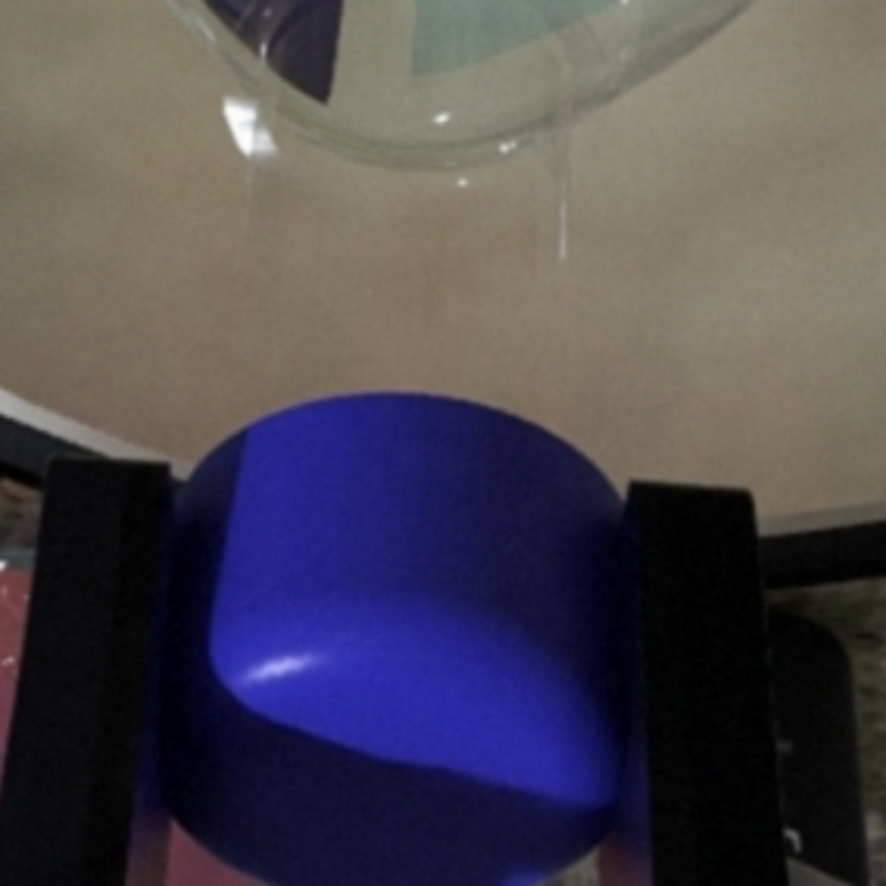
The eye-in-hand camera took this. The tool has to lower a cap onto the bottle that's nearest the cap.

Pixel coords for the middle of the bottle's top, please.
(404, 227)
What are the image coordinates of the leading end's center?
(401, 554)
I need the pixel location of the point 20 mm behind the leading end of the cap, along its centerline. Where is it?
(386, 807)
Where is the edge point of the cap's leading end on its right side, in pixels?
(634, 571)
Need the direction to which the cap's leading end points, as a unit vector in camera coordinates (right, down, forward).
[0.06, -0.73, 0.68]
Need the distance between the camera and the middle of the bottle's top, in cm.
14.9 cm
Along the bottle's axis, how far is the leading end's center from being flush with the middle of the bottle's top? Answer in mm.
31.5 mm
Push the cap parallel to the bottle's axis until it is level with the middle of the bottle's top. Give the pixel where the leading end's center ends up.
(428, 211)
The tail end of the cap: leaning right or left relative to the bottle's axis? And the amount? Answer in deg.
Right, 1°
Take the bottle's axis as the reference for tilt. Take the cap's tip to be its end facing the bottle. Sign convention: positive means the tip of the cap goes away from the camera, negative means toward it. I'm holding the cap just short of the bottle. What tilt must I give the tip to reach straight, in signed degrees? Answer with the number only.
-8
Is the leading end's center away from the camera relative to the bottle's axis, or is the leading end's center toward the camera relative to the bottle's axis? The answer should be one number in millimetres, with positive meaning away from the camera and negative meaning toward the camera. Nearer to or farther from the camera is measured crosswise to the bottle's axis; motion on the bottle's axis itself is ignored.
-2.0
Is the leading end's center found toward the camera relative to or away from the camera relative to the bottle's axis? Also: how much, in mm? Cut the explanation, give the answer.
Toward, 2.0 mm
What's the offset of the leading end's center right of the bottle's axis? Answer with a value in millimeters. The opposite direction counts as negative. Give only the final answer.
+1.7
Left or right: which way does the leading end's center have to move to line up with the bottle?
Left
